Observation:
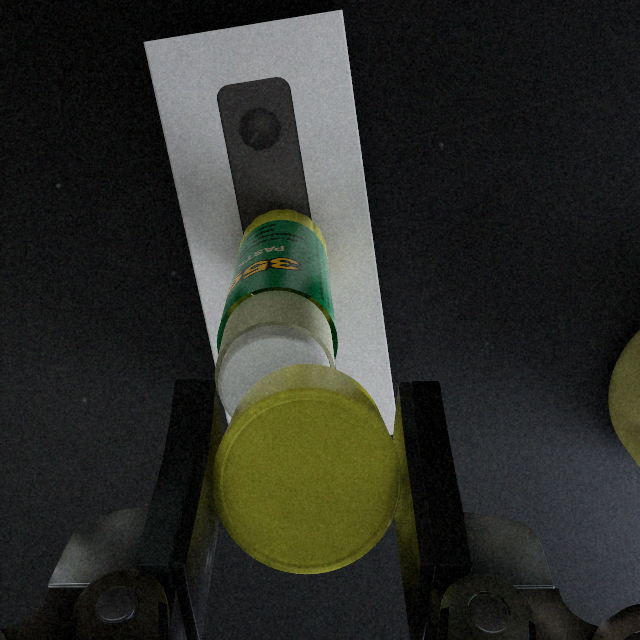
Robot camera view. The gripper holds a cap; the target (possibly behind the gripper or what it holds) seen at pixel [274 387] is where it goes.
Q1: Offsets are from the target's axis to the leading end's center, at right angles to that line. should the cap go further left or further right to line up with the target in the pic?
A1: further left
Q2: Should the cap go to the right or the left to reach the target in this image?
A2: The left
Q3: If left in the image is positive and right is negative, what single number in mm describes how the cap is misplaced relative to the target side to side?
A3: -6.8 mm
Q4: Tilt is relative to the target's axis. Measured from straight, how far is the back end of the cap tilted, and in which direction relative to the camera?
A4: 17°, toward the camera
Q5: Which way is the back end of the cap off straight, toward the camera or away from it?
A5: Toward the camera, by 17°.
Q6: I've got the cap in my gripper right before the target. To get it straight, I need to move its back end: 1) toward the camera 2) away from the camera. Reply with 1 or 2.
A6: 2
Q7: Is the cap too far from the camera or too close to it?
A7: Too far from the camera, by 1.9 mm.
